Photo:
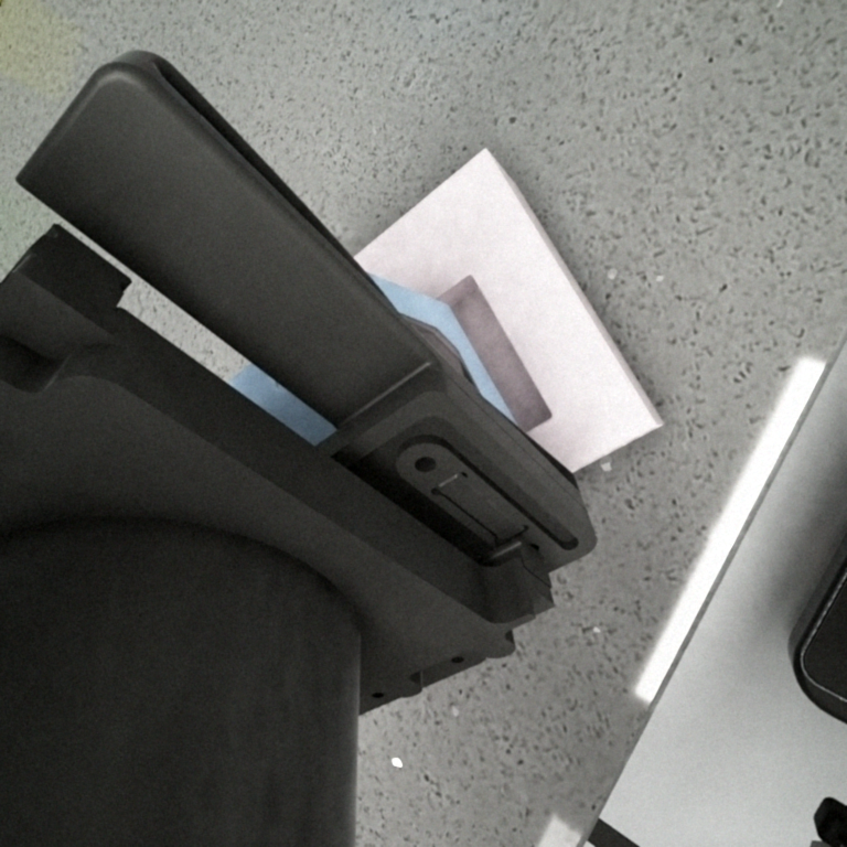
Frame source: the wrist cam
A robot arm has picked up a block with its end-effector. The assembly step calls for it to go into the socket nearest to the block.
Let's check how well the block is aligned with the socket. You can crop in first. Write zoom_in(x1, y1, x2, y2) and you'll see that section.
zoom_in(240, 150, 740, 650)
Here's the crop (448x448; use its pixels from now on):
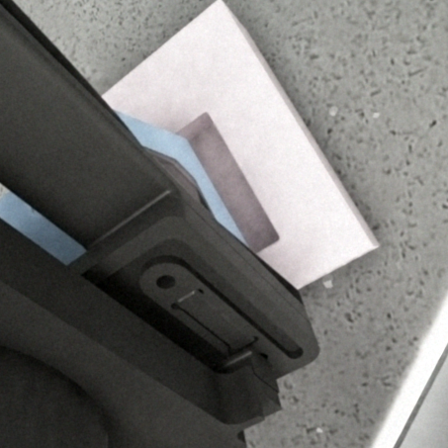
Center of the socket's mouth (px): (183, 211)
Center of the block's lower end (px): (164, 237)
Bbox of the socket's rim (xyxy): [100, 110, 281, 309]
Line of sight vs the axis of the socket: 24.0°
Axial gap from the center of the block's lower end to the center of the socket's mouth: 3.1 mm
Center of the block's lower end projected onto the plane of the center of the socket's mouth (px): (168, 237)
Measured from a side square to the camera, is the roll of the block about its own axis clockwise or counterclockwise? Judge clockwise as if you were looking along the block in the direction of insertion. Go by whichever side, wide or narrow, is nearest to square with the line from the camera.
Counterclockwise
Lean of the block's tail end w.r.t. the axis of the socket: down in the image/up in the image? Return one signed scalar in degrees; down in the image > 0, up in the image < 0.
0.6
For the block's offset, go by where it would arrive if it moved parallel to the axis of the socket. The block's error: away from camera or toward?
Away from the camera.
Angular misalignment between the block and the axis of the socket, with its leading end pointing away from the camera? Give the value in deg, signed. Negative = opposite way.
0.0
